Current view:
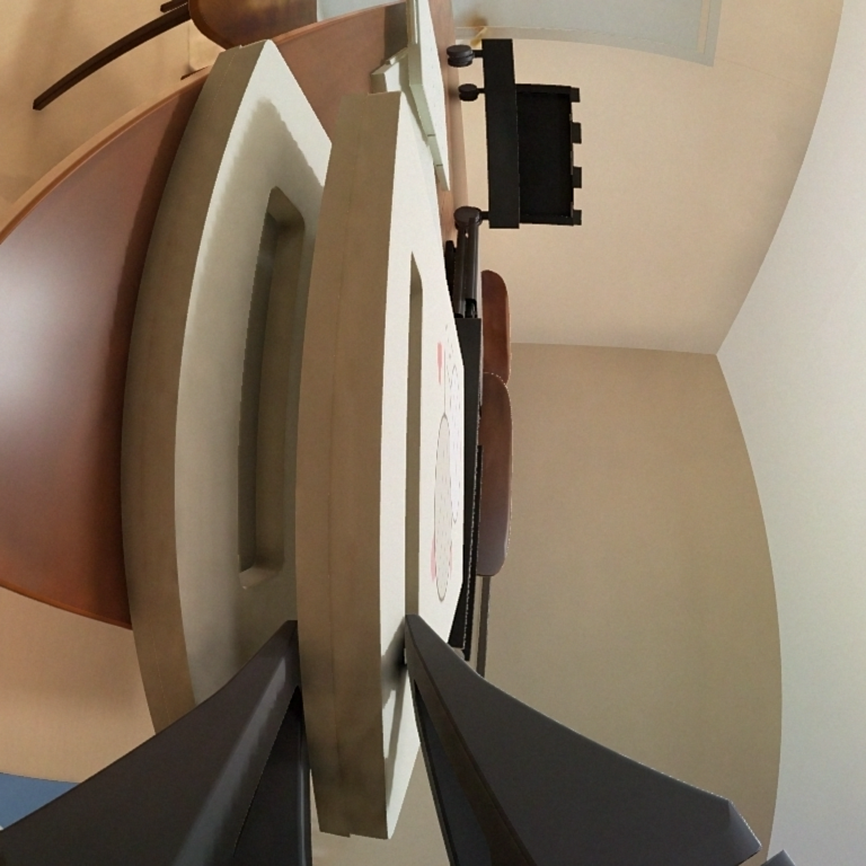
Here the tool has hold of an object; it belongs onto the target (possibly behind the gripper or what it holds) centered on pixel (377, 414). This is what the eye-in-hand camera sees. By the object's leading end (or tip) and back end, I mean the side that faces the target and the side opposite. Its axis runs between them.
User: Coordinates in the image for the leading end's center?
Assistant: (416,468)
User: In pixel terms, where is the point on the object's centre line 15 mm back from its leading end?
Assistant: (447,468)
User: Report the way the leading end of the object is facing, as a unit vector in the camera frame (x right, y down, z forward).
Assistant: [-0.99, 0.00, 0.12]
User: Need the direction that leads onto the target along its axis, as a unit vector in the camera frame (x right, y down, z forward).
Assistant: [-0.99, -0.03, 0.13]
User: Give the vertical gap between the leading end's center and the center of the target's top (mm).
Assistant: 18.0 mm
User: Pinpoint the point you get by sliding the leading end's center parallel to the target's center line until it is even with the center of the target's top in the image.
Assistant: (381,466)
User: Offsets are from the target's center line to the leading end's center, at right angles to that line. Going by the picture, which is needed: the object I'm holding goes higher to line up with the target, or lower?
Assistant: higher
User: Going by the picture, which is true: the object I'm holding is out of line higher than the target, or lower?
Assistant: lower
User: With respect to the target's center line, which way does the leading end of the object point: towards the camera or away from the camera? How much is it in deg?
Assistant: Towards, 0.9°
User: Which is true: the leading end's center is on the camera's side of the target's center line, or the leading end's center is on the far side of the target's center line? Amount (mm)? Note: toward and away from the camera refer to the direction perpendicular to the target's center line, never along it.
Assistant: Far side, 8.9 mm
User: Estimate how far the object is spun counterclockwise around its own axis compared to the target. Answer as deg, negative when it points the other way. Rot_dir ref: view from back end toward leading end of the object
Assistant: -4.4
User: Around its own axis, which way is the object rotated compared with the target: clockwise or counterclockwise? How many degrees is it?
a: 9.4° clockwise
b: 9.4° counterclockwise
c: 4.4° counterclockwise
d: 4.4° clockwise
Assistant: d
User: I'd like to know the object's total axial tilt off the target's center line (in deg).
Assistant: 2.0°
